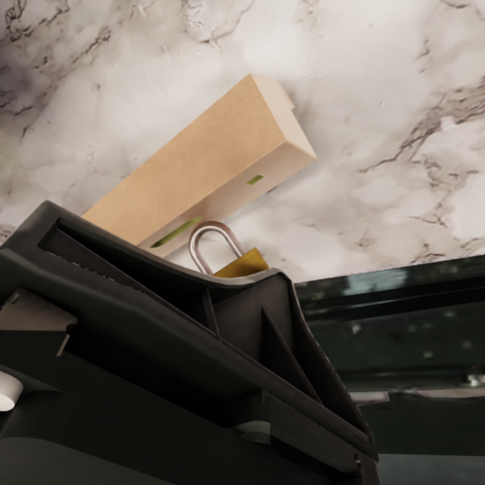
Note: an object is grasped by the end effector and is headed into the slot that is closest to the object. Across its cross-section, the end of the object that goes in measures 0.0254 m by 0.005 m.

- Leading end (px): (198, 224)
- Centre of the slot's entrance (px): (174, 234)
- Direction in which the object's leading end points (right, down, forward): [-0.55, -0.83, 0.01]
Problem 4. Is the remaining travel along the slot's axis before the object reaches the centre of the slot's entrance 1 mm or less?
Yes
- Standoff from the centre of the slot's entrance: 0.2 mm
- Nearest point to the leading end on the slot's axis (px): (174, 234)
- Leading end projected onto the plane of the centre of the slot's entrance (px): (198, 224)
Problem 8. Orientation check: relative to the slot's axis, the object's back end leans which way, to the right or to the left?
Right
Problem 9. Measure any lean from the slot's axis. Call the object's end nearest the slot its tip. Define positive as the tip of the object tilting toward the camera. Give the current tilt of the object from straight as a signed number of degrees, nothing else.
6.3
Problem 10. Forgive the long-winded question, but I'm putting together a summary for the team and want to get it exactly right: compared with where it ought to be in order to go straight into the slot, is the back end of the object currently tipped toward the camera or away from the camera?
Away
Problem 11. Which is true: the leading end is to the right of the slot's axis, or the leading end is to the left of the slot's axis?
Right
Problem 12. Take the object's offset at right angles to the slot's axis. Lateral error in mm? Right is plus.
12.5 mm
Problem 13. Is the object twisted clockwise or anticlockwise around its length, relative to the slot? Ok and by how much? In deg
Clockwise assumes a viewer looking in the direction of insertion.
Clockwise, 8.2°
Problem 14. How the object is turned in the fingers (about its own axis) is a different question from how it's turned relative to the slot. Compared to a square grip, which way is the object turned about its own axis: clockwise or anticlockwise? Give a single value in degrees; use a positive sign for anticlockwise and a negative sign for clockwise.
-8.9
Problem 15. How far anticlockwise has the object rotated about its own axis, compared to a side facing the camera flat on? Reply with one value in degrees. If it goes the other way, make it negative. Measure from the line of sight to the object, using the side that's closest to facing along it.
+21.7
